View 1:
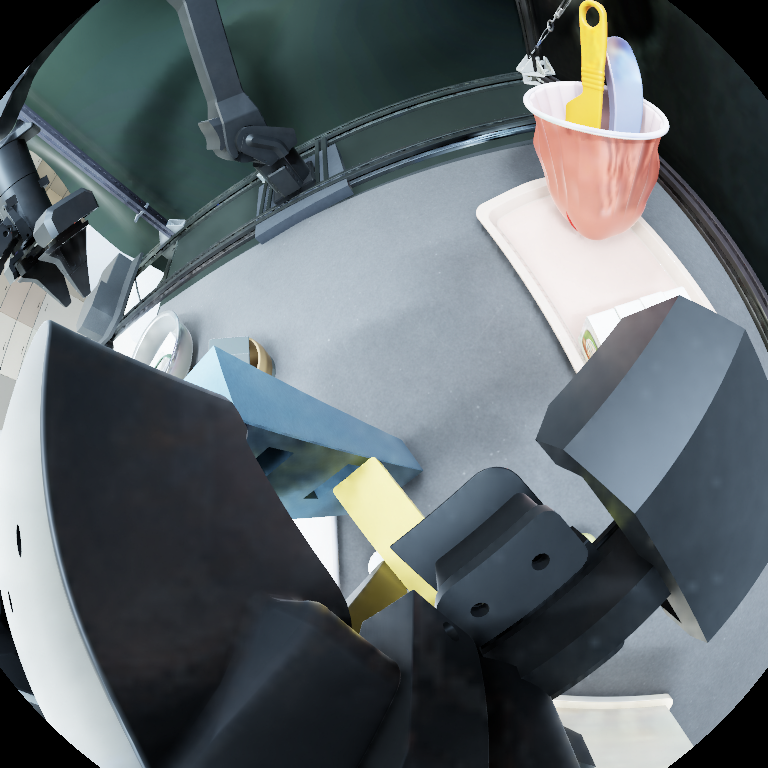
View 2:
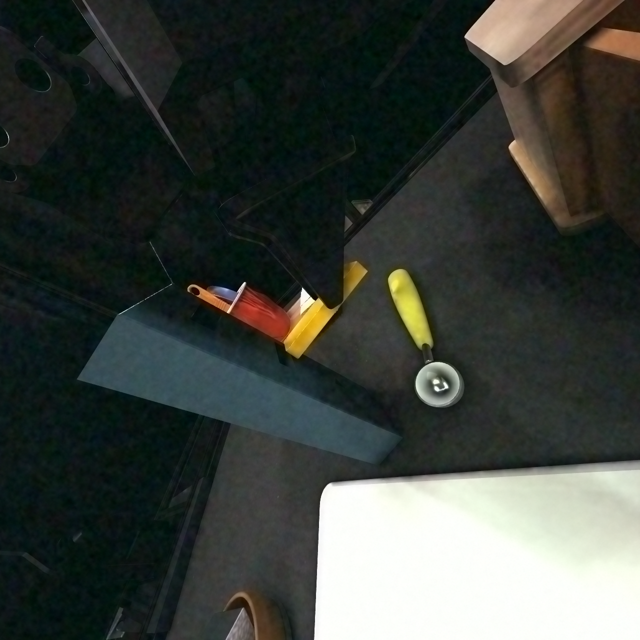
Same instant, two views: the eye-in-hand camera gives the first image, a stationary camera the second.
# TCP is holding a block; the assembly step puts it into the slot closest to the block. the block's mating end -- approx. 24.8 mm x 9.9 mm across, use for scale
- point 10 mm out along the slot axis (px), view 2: [293, 343]
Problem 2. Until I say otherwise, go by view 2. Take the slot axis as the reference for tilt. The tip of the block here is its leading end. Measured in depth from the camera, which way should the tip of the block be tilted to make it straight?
Away from the camera
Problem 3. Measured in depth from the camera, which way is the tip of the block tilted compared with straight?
Toward the camera
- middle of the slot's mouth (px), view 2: [284, 355]
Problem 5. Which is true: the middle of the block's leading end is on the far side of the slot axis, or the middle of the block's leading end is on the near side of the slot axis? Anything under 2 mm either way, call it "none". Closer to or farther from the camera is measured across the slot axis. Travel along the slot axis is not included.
far side
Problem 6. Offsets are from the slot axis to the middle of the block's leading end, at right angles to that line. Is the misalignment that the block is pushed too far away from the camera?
Yes
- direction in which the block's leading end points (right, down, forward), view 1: [-0.60, -0.68, 0.42]
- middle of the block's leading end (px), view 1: [355, 473]
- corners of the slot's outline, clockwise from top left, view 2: [274, 341], [289, 349], [297, 371], [279, 362]
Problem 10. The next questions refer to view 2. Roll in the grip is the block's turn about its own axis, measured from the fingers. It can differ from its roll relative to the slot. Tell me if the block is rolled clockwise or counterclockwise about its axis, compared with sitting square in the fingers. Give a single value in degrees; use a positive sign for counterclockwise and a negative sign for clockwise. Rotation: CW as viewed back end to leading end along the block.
-9
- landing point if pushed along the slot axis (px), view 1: [353, 471]
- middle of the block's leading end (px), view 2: [290, 350]
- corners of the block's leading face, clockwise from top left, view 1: [331, 489], [373, 455], [378, 459], [338, 490]
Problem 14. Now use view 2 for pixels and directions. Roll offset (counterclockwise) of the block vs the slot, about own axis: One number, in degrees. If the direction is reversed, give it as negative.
-11
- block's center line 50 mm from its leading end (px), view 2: [333, 294]
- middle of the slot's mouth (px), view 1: [332, 482]
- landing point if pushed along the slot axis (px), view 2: [288, 351]
